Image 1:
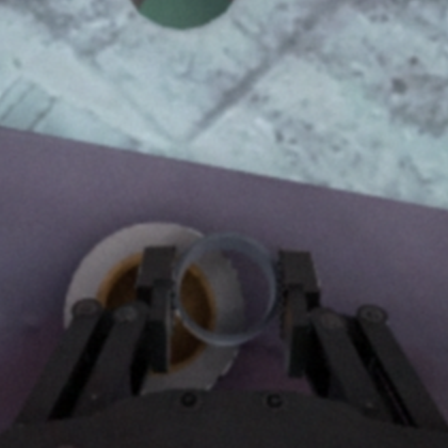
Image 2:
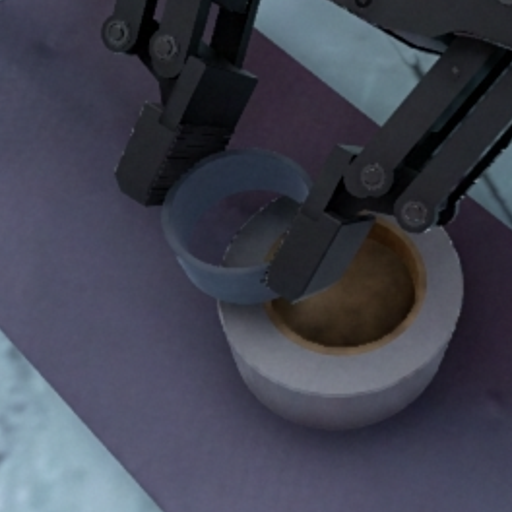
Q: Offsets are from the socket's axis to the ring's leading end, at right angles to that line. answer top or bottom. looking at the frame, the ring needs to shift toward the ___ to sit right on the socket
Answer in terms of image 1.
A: bottom
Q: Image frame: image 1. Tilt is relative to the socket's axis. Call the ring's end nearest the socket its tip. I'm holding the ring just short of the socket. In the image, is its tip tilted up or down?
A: Down
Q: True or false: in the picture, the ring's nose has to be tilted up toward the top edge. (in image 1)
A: True
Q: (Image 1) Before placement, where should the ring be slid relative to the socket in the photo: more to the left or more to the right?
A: It should be slid more to the left.
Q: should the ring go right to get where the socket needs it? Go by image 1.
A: no
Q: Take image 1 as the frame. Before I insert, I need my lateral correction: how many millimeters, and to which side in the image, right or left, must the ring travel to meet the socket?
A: 20.5 mm, left
